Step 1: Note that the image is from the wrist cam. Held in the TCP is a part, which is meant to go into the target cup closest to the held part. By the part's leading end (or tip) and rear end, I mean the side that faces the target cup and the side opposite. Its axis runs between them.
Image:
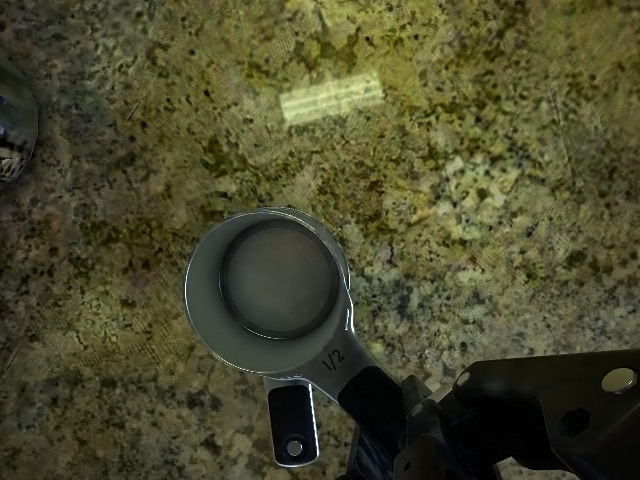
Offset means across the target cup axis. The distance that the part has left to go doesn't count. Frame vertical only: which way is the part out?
Toward the top
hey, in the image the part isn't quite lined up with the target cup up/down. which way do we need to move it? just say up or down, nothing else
down
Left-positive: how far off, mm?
-4.3 mm
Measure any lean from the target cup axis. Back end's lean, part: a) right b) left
b
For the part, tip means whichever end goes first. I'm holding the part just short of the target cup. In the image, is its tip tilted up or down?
Up
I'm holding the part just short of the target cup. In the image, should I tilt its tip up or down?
Down
